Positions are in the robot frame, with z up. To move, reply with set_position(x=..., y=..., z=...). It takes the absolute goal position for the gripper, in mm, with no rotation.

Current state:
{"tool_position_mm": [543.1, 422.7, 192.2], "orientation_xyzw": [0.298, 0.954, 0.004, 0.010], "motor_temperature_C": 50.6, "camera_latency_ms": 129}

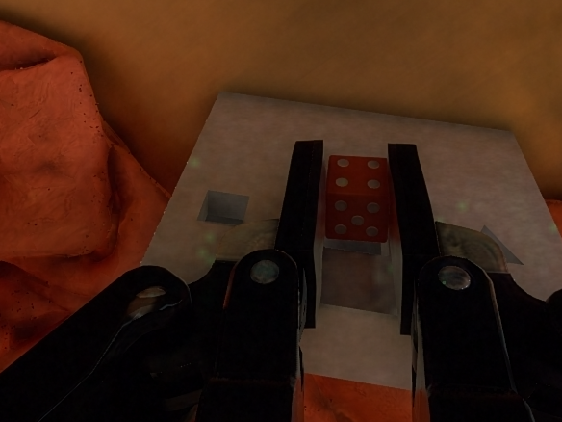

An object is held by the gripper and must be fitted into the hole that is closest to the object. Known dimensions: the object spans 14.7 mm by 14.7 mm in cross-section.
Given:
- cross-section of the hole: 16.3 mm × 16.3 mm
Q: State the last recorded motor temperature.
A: 50.6 C

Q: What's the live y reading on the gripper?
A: 422.7
